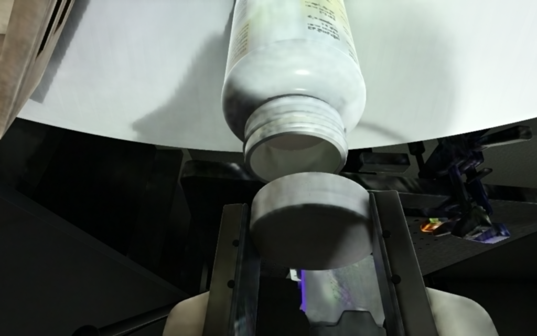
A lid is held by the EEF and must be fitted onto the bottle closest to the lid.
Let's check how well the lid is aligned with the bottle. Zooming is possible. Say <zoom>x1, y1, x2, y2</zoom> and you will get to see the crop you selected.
<zoom>160, 80, 380, 300</zoom>
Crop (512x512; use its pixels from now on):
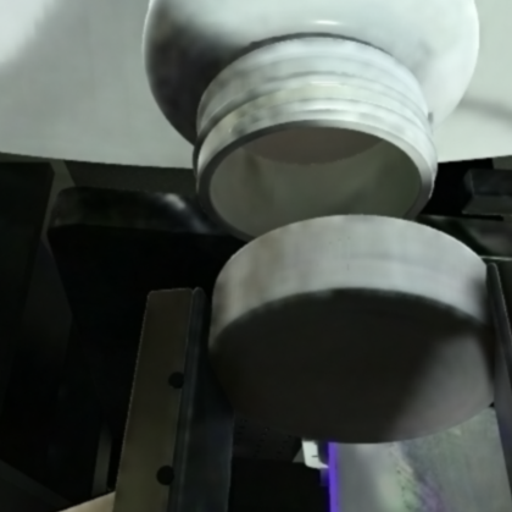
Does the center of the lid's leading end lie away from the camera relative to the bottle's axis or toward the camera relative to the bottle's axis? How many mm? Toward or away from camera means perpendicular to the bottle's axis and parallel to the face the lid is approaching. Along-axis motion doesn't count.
Away, 6 mm
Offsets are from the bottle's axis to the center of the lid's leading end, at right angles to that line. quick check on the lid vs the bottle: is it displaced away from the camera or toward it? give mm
away from the camera, 6 mm
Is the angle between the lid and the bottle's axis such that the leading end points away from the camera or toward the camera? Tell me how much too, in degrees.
Away, 11 deg
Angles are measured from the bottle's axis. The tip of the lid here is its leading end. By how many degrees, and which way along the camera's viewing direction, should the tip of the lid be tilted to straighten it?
11° toward the camera
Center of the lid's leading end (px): (351, 309)
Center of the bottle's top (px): (313, 195)
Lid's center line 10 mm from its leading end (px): (353, 371)
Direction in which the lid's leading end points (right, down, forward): [0.07, -0.72, 0.69]
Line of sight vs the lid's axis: 55 deg
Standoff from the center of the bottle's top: 16 mm
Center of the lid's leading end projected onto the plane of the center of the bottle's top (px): (344, 216)
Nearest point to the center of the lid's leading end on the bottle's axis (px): (318, 290)
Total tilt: 11 deg
